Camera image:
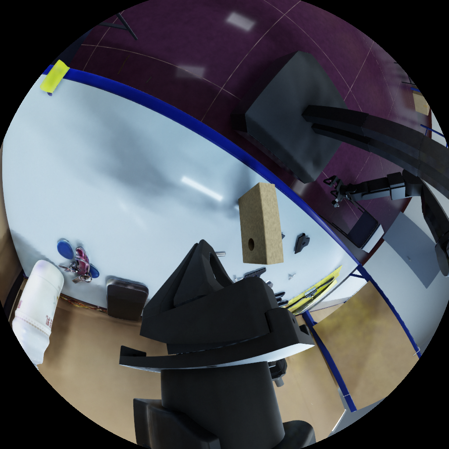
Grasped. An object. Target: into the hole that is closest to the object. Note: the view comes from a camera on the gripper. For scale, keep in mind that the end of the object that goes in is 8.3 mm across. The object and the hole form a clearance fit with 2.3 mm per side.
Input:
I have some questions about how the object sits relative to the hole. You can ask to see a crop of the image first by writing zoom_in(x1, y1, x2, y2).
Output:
zoom_in(190, 220, 290, 320)
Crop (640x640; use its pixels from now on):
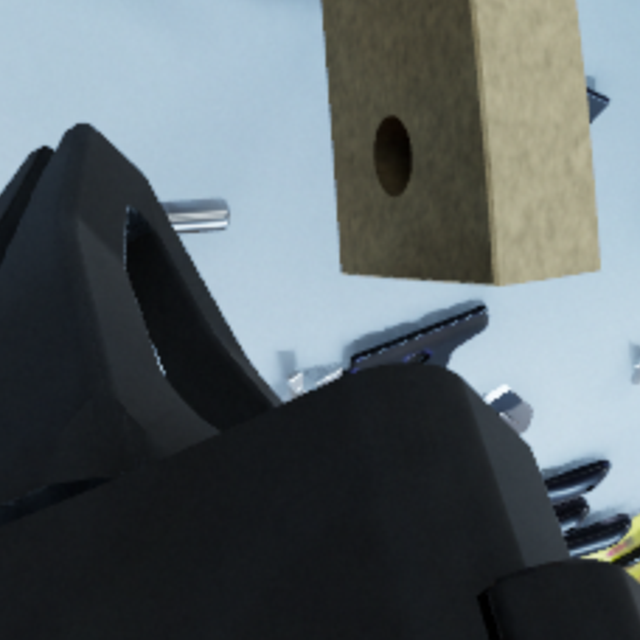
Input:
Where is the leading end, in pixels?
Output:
(226, 213)
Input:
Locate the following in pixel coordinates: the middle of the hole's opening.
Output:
(392, 156)
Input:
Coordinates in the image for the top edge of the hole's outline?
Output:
(389, 115)
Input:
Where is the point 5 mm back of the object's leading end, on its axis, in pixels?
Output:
(193, 216)
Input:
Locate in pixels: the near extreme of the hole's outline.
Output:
(412, 154)
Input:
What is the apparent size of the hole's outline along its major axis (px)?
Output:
81
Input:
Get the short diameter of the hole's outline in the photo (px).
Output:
38
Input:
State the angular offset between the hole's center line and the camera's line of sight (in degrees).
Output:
62
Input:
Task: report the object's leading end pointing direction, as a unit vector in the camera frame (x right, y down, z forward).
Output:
[0.96, -0.02, 0.27]
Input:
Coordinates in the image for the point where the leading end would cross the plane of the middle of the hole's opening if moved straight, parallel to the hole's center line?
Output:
(397, 201)
